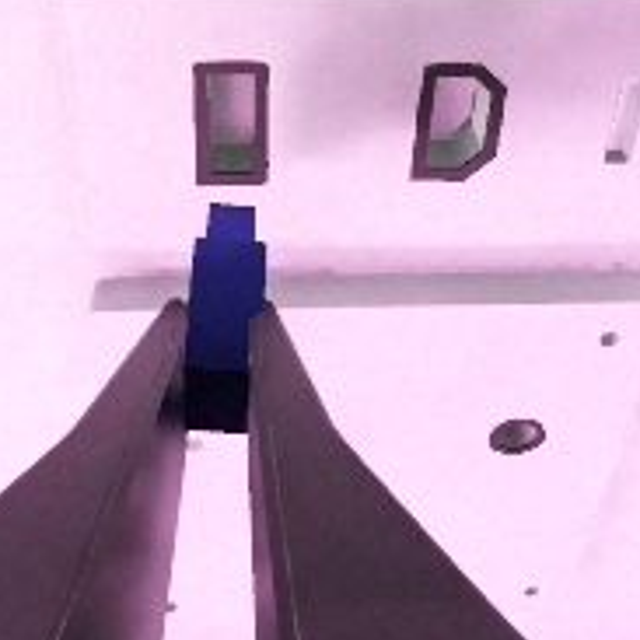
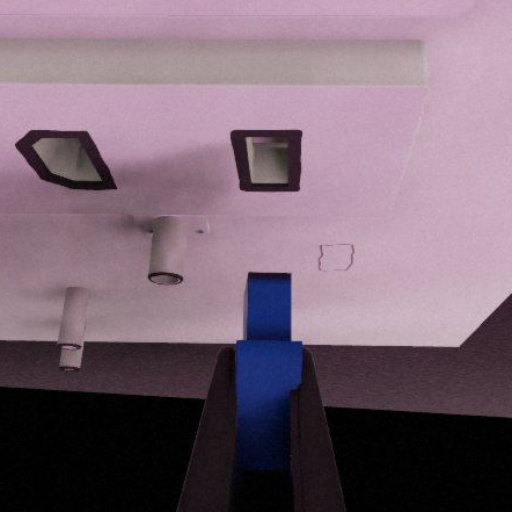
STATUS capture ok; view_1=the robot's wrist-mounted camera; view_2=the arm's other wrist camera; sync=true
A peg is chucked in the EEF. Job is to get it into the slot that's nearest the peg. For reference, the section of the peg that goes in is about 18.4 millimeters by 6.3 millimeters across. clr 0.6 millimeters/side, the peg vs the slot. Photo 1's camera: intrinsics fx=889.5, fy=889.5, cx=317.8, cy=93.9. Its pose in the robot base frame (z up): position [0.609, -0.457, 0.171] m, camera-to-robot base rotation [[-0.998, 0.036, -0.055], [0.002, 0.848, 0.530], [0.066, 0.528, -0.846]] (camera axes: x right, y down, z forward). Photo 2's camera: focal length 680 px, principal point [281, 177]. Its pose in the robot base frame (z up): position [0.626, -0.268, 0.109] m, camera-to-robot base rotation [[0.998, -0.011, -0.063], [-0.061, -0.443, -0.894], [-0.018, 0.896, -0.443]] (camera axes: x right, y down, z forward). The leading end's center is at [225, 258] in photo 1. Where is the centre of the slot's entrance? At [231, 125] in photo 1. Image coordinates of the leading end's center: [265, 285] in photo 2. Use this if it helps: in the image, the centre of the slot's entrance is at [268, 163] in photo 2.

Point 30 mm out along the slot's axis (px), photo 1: [227, 252]
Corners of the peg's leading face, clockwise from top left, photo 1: [209, 202], [255, 206], [241, 311], [197, 308]
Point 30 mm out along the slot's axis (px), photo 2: [263, 327]
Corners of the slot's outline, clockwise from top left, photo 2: [244, 137], [288, 137], [288, 187], [250, 186]
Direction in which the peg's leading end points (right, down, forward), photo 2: [0.01, -0.93, 0.36]
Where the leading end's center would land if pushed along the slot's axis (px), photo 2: [269, 148]
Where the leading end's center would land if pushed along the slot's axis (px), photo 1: [228, 155]
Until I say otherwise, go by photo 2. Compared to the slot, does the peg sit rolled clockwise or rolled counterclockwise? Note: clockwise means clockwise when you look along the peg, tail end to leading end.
Clockwise
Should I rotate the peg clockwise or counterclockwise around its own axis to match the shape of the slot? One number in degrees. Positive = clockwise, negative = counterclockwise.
-6
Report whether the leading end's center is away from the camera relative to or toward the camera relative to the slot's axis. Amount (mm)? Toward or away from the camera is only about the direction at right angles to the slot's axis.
Toward, 5.9 mm
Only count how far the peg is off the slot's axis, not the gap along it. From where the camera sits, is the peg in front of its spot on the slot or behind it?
in front
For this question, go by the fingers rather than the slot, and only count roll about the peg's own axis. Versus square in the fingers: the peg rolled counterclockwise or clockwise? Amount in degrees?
Clockwise, 5°
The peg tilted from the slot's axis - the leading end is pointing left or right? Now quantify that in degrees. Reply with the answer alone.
Left, 1°
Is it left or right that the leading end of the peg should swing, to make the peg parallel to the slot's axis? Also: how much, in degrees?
Right, 1°
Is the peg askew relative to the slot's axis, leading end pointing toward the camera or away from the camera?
Toward
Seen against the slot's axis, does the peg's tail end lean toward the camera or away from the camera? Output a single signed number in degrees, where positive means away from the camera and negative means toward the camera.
5
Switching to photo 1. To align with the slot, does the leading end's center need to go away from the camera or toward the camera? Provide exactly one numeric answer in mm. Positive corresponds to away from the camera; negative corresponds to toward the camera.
-5.9
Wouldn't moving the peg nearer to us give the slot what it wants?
Yes
